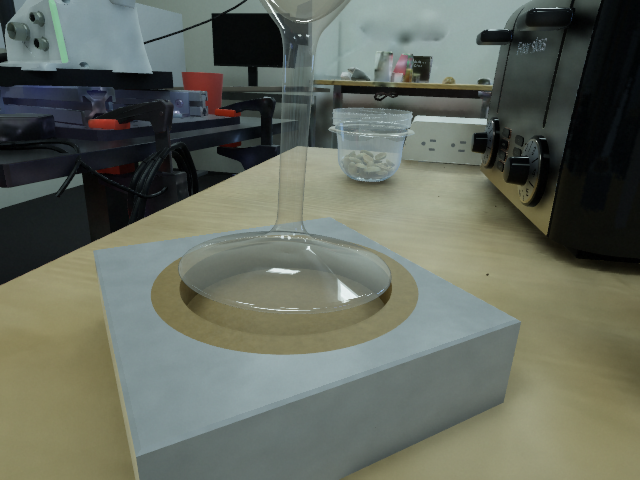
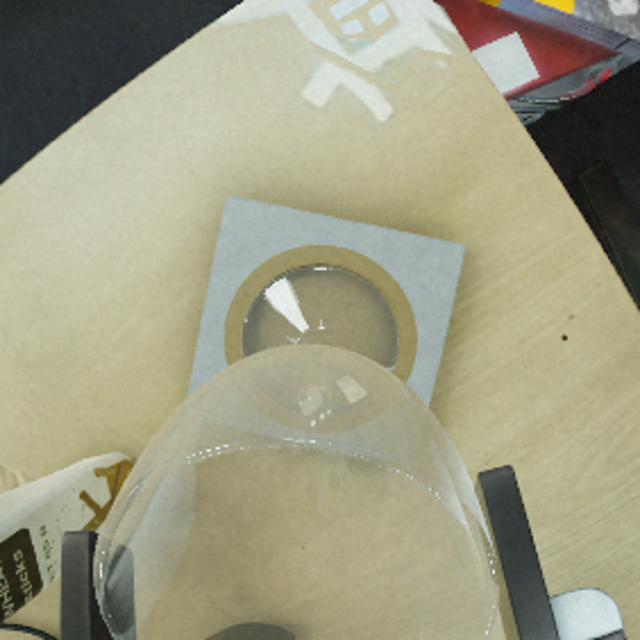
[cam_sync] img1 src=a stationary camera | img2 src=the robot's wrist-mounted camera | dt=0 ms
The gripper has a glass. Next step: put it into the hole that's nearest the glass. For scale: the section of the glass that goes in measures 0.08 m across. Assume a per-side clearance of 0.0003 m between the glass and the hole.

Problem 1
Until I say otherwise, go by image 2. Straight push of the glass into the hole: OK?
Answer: Not yet. Tilt the glass's rear end 4 degrees toward the top of the picture, pivoting on its leading end. Then slide it straight in.
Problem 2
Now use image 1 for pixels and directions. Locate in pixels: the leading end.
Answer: (287, 267)
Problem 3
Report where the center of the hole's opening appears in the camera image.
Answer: (287, 278)
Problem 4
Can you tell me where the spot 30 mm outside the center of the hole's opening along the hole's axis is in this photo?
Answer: (288, 204)
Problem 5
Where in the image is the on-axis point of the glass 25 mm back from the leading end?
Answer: (290, 203)
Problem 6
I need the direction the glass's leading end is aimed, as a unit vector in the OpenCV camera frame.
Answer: [-0.08, 0.95, 0.30]
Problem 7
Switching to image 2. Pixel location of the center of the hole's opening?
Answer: (319, 342)
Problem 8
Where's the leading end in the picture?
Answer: (319, 343)
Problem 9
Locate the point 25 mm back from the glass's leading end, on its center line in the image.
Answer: (318, 357)
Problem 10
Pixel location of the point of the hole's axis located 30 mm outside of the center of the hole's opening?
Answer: (317, 354)
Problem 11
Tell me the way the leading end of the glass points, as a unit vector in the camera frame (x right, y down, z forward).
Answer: [0.01, -0.03, 1.00]
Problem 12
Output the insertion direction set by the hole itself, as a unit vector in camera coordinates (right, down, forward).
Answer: [0.02, 0.04, 1.00]
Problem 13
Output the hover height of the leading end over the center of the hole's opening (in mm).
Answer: 4.8
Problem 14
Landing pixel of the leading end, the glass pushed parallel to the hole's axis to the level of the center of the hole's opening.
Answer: (320, 341)
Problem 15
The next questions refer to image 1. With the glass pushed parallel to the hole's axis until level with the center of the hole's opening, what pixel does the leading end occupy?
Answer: (286, 278)
